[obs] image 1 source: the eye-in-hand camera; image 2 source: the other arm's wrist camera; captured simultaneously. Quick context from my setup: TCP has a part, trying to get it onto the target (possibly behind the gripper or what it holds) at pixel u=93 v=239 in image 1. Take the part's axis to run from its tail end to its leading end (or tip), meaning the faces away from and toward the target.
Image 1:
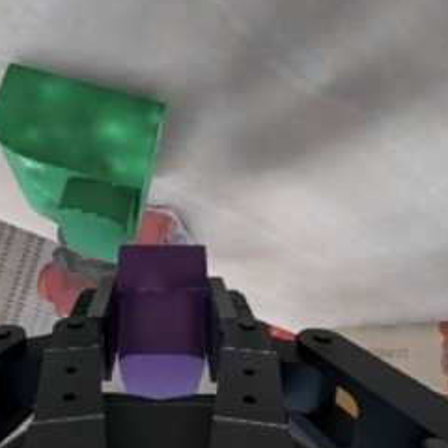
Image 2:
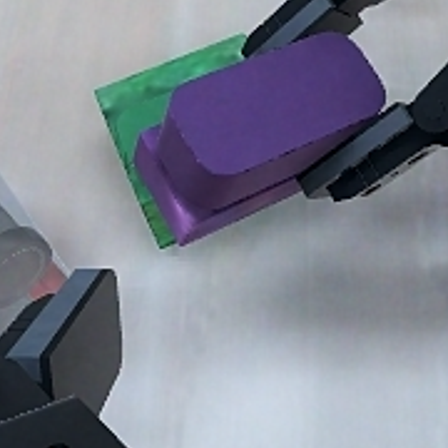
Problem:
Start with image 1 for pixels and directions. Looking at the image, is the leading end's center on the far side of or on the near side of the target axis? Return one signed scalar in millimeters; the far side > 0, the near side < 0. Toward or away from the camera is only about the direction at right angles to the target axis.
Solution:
-5
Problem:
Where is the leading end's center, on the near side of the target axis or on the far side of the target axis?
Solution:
Near side
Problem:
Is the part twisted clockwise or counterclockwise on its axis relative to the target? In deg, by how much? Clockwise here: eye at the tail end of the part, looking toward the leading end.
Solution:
Counterclockwise, 7.4°
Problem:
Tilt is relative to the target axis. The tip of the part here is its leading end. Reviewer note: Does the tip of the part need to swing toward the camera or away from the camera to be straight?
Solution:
The tip needs to swing 16.6° toward the camera.
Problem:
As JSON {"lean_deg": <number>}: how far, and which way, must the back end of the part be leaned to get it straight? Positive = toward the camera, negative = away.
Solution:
{"lean_deg": -16.6}
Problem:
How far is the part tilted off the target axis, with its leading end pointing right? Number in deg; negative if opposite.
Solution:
-9.9
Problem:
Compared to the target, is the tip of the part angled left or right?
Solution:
Left.
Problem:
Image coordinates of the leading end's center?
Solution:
[162, 288]
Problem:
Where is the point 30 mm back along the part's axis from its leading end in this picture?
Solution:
[161, 358]
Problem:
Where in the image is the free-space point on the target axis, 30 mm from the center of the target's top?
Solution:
[74, 307]
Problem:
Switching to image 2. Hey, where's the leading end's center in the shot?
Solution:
[246, 163]
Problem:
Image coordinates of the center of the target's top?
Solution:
[202, 113]
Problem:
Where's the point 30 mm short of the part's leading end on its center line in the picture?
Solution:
[273, 115]
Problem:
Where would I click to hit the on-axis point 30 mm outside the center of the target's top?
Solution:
[188, 58]
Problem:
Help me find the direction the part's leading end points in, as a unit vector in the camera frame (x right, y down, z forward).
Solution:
[-0.27, 0.42, 0.87]
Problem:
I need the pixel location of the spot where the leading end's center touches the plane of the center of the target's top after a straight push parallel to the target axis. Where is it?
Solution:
[250, 185]
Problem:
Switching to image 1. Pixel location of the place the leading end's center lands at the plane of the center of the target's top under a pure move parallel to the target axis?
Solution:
[169, 256]
